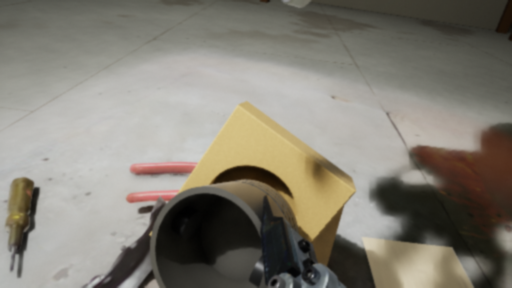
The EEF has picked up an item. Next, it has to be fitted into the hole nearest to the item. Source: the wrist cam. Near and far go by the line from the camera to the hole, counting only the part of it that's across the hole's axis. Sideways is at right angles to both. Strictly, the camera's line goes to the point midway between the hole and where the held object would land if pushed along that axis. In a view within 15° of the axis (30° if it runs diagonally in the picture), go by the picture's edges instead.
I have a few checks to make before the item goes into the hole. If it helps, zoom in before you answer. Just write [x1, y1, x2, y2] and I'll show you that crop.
[140, 108, 320, 288]
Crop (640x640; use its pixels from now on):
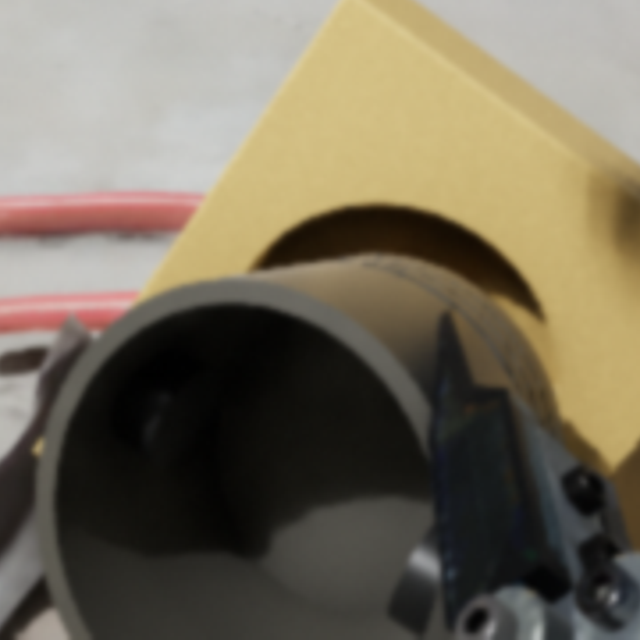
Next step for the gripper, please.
Tilt the item's rear end 15.2 deg to the right and 7.5 deg further from the camera, pivoting on its leading end. Move the item 5.0 mm to the left. Then push it straight in.
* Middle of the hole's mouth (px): (386, 368)
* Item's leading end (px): (383, 441)
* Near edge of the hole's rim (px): (454, 221)
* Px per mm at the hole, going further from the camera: 5.0
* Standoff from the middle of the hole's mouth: 25.9 mm
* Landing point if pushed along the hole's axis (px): (410, 379)
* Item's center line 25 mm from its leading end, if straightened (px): (350, 517)
